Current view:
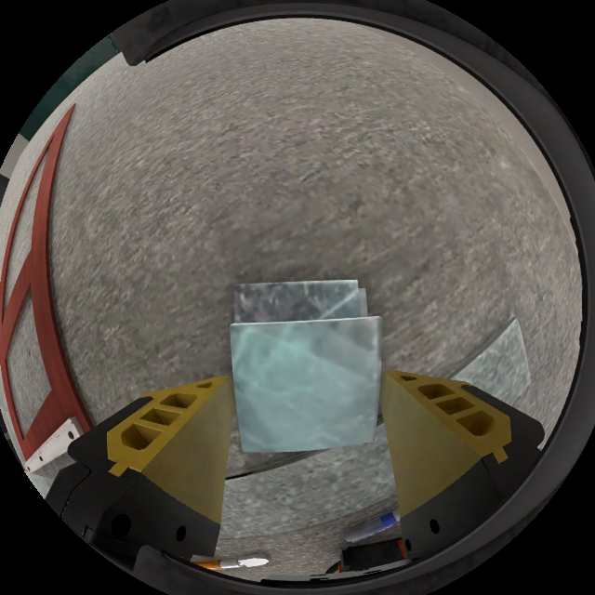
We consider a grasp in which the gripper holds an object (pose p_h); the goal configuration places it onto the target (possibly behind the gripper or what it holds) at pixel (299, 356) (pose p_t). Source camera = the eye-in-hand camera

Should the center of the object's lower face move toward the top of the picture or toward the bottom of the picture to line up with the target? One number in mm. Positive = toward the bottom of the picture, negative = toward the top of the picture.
-15.0
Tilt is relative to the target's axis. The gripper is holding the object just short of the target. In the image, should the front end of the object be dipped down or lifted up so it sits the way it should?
down
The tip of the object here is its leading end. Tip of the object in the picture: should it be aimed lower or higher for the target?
lower
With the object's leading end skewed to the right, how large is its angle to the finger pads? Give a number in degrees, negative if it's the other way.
0
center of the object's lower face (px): [307, 390]
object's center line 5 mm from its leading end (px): [307, 395]
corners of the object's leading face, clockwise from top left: [231, 321], [377, 316], [371, 439], [245, 444]
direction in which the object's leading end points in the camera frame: [0.02, 0.00, 1.00]
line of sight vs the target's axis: 9 degrees
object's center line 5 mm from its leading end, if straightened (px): [306, 394]
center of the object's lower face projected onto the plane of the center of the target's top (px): [307, 386]
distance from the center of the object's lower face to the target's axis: 15.5 mm
